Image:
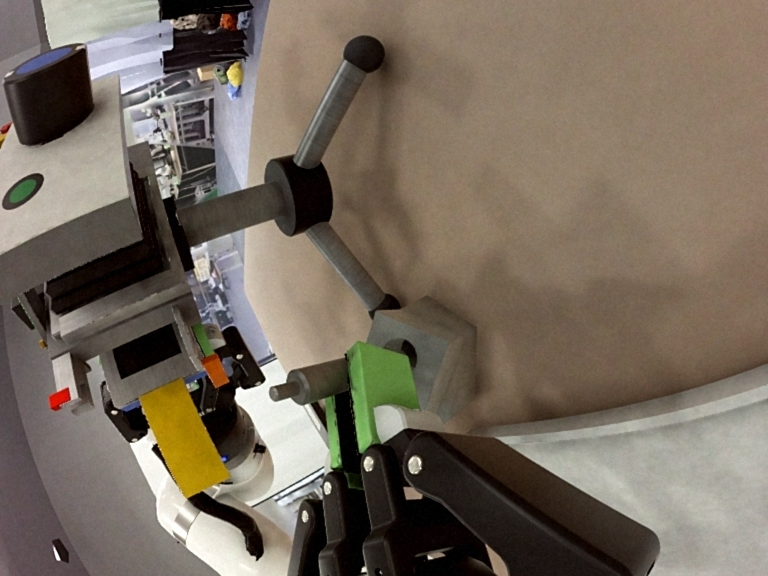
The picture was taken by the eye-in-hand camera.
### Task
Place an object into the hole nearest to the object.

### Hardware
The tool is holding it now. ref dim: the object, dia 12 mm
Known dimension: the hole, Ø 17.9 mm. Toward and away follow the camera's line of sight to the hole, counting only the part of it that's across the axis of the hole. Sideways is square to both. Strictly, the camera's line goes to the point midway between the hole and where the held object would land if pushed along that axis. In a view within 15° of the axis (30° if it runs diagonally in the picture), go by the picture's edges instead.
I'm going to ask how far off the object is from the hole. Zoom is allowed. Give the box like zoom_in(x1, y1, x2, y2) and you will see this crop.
zoom_in(360, 310, 460, 410)
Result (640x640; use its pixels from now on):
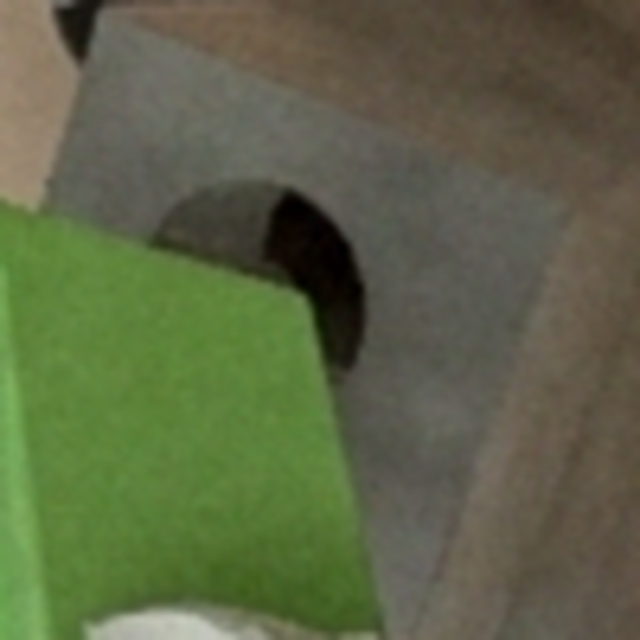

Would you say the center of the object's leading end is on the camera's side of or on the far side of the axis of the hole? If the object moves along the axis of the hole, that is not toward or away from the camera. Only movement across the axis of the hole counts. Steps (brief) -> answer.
Leading end at (272, 294), hole at (249, 302)
Gap along the axis ≈ 1.8 mm
Pushed straight in, it lands at (283, 291)
Its miss has a component of 35.7 px towards the camera
Scale that way ≈ 12.66 px/mm
Offset = 35.7 / 12.66 = 2.8 mm
Answer: Camera's side

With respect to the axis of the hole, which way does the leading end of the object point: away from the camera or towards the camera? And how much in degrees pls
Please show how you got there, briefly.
If it were straight, the object would be seen about 27° from end-on
It's seen about 36° from end-on
Its rear end leans 36 - 27 = 9° away from the camera, so its leading end points towards the camera
Answer: Towards, 9 degrees
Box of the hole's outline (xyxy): [139, 177, 366, 426]
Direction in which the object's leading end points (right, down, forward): [0.60, -0.02, 0.80]
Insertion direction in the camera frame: [0.47, 0.04, 0.88]
